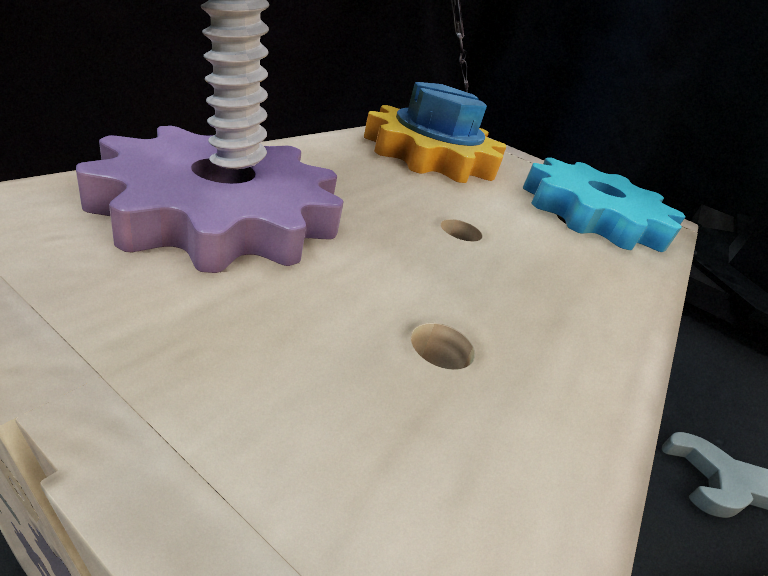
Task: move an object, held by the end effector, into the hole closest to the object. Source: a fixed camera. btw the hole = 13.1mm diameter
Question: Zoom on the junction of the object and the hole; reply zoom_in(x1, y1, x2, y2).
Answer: zoom_in(70, 0, 370, 300)
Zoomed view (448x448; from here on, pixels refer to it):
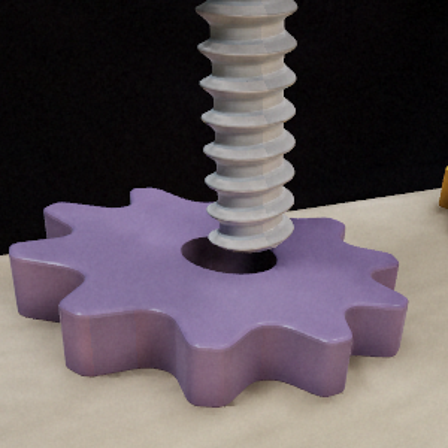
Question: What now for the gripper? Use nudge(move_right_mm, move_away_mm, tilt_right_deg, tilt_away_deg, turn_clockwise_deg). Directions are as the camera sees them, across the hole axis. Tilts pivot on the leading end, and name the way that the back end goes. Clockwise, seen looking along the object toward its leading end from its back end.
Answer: nudge(-2.4, -0.2, 4, -1, 0)
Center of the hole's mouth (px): (230, 253)
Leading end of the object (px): (248, 242)
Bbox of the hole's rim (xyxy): [181, 235, 276, 273]
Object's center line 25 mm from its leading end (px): (243, 49)
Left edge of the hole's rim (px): (181, 247)
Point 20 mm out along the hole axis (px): (235, 108)
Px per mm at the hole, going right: 7.3
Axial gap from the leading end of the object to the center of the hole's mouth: 2.0 mm
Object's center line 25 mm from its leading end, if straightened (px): (257, 52)
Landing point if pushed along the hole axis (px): (247, 255)
